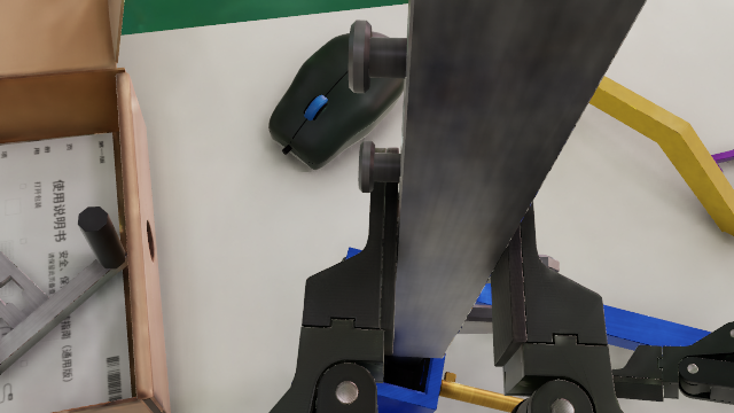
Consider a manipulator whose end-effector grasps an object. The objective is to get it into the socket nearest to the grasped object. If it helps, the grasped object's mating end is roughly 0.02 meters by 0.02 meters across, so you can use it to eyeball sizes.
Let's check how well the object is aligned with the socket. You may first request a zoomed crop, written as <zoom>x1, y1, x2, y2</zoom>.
<zoom>340, 213, 540, 413</zoom>
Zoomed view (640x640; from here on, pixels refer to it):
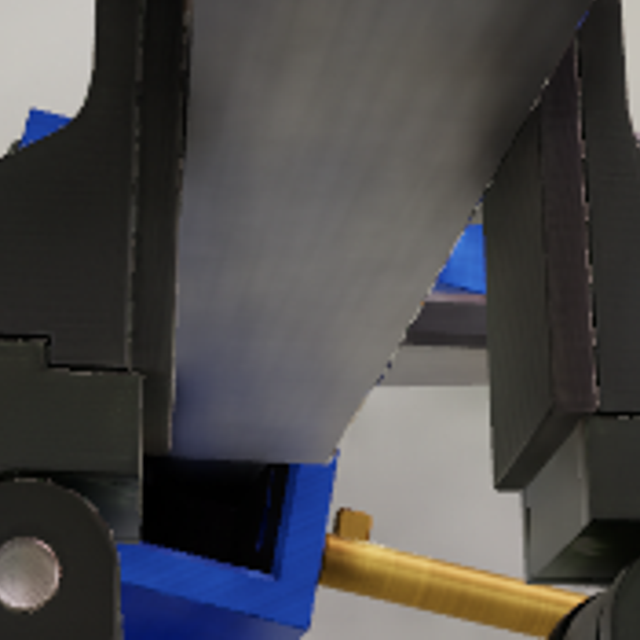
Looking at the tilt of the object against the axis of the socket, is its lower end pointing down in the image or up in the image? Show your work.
Lower end at (249, 376)
50 mm back along its center line: (273, 283)
If it were straight, that would be at (344, 220)
The difference has a component of 62.8 px down in the image
At about 9.62 px/mm, that's 62.8 / 9.62 = 6.5 mm
Its top leans asin(6.5 / 50) = 7° that way, so its lower end points up in the image
Answer: Up
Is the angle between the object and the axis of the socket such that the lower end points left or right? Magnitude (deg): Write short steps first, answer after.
Lower end at (249, 376)
50 mm back along its center line: (273, 283)
If it were straight, that would be at (344, 220)
The difference has a component of 72.1 px left
At about 9.98 px/mm, that's 72.1 / 9.98 = 7.2 mm
Its top leans asin(7.2 / 50) = 8° that way, so its lower end points right
Answer: 8° right
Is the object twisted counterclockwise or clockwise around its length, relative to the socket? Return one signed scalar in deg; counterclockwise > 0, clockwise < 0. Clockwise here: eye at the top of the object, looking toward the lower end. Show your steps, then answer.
Across its lower end, its midline runs from (166, 372) to (333, 380)
Matched to the socket, that would run from (167, 358) to (332, 395)
So it's rolled about 10° counterclockwise
Answer: 10
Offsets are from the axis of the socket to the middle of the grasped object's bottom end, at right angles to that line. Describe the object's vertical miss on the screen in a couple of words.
Too far up
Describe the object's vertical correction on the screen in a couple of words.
Move it down
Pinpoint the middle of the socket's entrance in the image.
(208, 474)
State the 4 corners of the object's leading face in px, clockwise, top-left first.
(169, 289), (335, 297), (332, 466), (162, 457)
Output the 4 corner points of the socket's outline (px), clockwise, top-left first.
(144, 374), (304, 415), (275, 577), (109, 535)
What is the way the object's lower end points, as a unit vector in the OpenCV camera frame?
[0.02, 0.35, 0.94]
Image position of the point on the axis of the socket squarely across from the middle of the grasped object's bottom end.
(240, 424)
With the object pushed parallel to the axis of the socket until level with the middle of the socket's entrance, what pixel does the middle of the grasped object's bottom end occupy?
(217, 429)
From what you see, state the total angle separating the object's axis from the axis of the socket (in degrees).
11
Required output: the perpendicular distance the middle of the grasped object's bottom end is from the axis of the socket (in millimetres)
6.0
